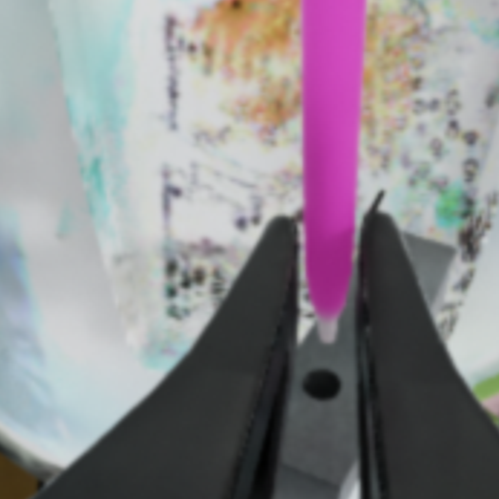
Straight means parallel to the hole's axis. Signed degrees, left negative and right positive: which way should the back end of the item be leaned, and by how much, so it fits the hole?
+2.6°
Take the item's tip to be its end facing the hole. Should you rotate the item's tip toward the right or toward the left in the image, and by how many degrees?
Toward the left, 2.6°
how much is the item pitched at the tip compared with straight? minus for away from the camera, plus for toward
-6.5°
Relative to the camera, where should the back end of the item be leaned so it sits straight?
Away from the camera
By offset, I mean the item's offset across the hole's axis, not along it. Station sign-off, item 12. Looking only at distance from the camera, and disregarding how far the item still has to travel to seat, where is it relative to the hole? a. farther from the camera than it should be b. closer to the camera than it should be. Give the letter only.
a
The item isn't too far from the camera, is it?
Yes, it is.
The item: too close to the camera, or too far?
Too far
